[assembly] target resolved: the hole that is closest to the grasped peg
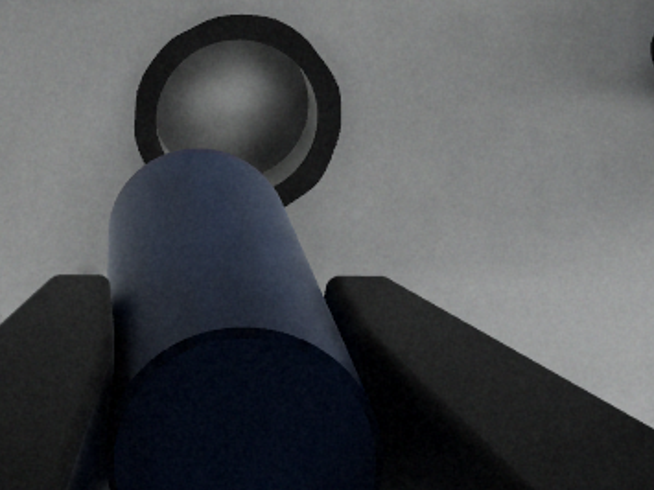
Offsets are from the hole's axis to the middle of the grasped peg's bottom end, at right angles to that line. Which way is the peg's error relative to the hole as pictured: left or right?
Left
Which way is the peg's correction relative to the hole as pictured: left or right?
Right
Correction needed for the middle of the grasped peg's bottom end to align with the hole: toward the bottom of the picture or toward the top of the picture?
Up
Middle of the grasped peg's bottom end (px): (197, 234)
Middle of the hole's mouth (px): (237, 119)
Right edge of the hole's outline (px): (319, 120)
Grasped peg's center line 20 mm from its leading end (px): (211, 302)
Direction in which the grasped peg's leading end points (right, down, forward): [0.08, -0.16, 0.98]
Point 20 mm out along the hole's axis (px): (256, 162)
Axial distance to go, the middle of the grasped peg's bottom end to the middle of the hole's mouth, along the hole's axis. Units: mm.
Can't tell exactly from nearly end-on: roughly 16 to 34 mm. A look from the side would help.
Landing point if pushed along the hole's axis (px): (180, 165)
